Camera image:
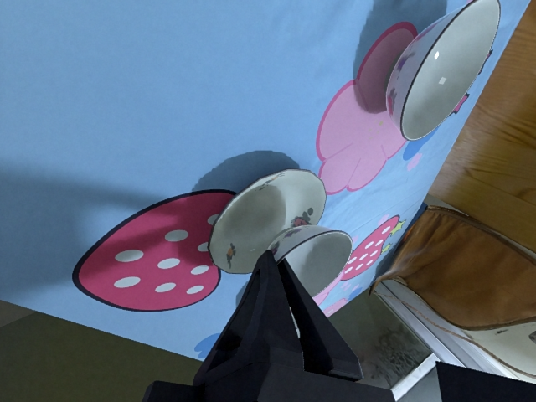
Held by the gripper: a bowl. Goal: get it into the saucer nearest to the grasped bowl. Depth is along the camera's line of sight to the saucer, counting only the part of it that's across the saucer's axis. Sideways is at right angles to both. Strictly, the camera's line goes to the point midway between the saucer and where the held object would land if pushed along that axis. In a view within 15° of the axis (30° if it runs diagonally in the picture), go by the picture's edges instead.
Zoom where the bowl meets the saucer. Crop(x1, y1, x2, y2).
crop(200, 100, 390, 290)
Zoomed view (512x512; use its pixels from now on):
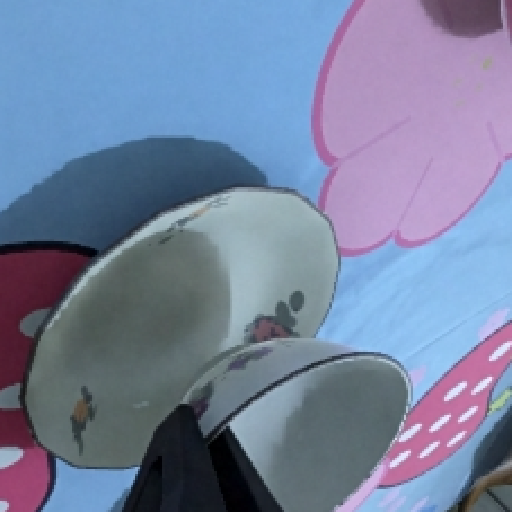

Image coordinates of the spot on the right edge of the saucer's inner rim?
(334, 241)

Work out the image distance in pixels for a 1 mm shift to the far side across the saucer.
1.8

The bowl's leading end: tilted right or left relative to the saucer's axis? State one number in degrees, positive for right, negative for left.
+1.2

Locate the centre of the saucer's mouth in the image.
(200, 347)

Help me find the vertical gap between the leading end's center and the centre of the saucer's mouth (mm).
5 mm

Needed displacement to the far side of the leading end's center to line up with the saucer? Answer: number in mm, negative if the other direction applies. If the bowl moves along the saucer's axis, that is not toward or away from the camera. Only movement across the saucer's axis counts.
-24

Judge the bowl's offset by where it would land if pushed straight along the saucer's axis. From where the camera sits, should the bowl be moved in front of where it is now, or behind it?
in front

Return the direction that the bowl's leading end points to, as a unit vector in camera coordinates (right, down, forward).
[-0.44, -0.53, 0.73]

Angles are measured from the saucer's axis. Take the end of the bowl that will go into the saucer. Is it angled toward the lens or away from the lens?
Away from the lens

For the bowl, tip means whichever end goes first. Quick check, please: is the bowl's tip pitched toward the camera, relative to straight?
No

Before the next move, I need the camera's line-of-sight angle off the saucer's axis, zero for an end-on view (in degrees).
55.8°

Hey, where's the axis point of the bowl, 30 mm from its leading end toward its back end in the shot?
(280, 454)

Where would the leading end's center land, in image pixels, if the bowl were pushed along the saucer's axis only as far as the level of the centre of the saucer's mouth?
(223, 378)

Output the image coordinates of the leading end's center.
(231, 388)

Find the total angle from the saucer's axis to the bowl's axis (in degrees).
5.3°
